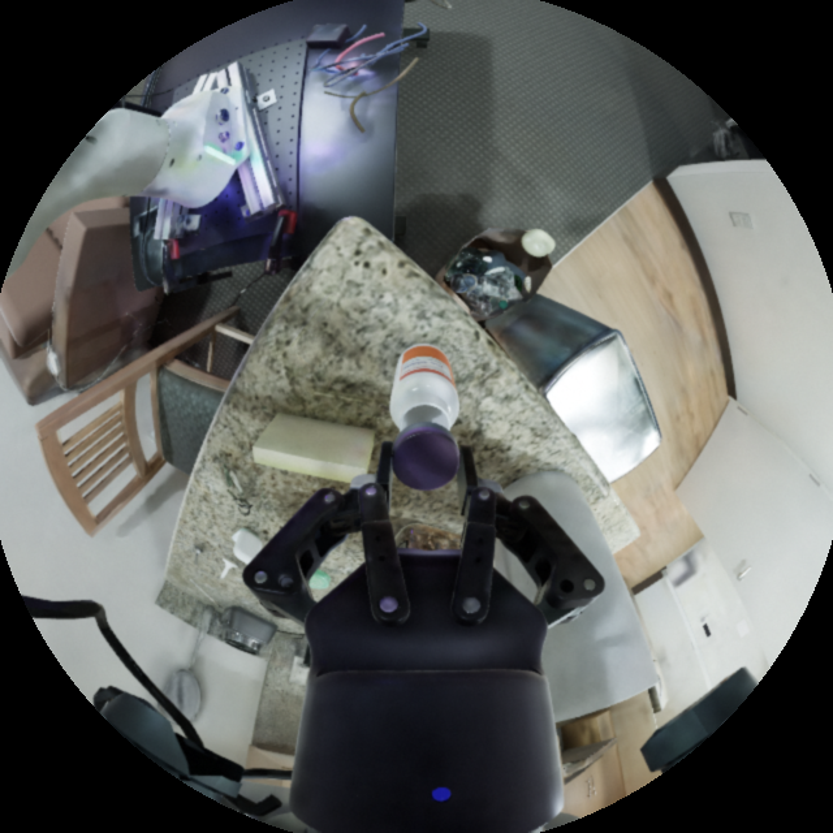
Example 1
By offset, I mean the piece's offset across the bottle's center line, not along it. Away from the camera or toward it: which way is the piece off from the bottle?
away
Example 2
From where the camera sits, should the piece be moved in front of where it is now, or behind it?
in front
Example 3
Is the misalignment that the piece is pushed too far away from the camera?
Yes
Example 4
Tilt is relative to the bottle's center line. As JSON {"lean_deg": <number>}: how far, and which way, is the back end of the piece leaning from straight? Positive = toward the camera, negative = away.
{"lean_deg": 9}
